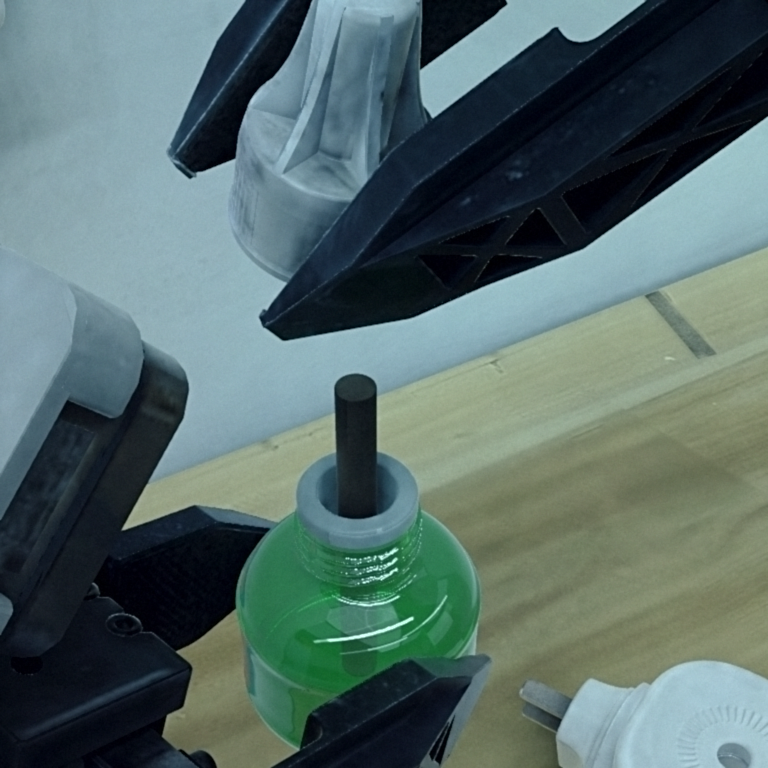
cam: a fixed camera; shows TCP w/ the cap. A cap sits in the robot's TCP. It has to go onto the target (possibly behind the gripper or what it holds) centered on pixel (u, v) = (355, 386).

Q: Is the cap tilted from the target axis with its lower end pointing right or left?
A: left
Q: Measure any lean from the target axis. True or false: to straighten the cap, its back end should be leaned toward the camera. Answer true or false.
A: false
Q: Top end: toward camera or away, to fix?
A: away
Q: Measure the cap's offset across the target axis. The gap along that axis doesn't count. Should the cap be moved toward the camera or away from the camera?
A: away from the camera
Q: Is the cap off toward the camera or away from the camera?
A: toward the camera
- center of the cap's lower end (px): (326, 218)
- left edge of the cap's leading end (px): (227, 209)
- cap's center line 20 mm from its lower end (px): (347, 113)
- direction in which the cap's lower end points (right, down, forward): [-0.17, 0.59, 0.79]
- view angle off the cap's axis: 44°
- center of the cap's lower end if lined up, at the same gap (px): (350, 205)
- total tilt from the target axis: 16°
